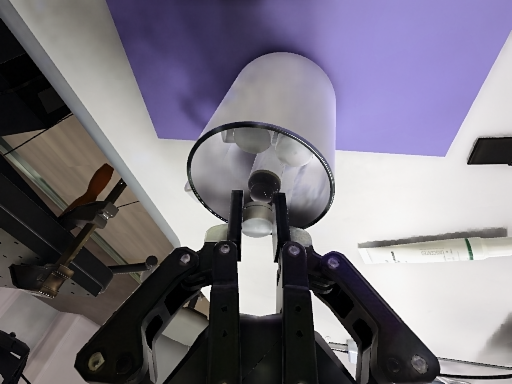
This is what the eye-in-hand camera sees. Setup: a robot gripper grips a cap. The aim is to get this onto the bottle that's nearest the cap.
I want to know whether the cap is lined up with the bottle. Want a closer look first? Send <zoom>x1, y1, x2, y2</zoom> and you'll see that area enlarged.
<zoom>220, 140, 320, 240</zoom>
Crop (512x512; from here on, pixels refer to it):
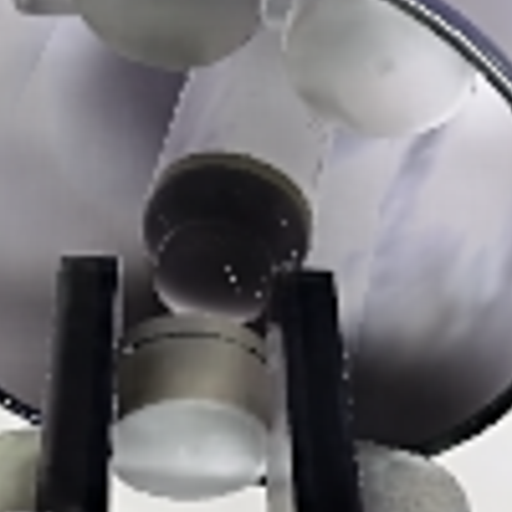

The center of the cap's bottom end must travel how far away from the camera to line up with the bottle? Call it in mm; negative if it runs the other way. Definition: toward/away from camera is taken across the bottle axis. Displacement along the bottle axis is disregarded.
1.6

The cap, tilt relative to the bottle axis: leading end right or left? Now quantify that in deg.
left, 12°
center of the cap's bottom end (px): [188, 367]
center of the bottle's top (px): [210, 286]
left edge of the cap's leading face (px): [104, 358]
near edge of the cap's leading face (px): [203, 311]
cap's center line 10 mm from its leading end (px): [189, 430]
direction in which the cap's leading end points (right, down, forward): [0.00, -0.73, 0.69]
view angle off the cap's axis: 51°
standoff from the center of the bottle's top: 16.1 mm
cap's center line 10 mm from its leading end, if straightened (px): [171, 428]
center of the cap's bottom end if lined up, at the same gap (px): [186, 374]
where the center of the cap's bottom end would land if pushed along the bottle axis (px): [213, 278]
